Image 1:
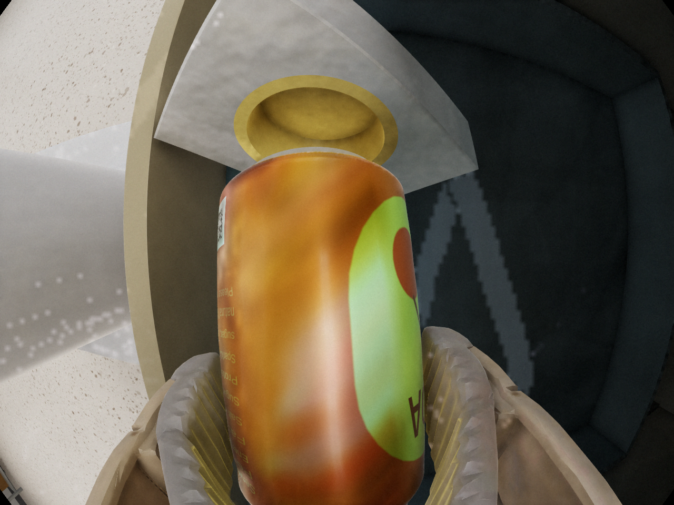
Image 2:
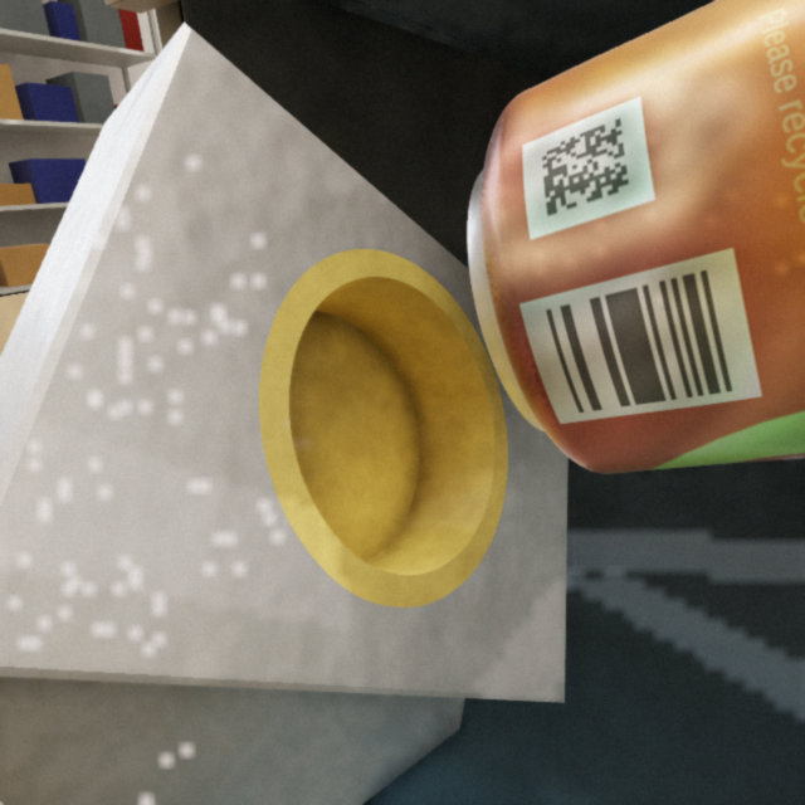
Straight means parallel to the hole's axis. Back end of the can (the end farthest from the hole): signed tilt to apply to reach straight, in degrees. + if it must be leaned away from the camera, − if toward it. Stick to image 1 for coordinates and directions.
-3°

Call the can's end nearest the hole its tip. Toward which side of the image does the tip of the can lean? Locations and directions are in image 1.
Left

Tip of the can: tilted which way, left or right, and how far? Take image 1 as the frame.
8° to the left

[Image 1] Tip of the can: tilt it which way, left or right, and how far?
8° to the right

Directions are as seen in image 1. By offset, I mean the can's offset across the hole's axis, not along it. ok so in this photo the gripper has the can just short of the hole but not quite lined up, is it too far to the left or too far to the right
too far to the right

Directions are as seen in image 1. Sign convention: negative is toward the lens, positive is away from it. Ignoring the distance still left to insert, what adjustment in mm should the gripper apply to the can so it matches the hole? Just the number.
17.4

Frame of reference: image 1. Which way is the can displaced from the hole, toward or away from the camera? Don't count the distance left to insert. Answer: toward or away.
toward
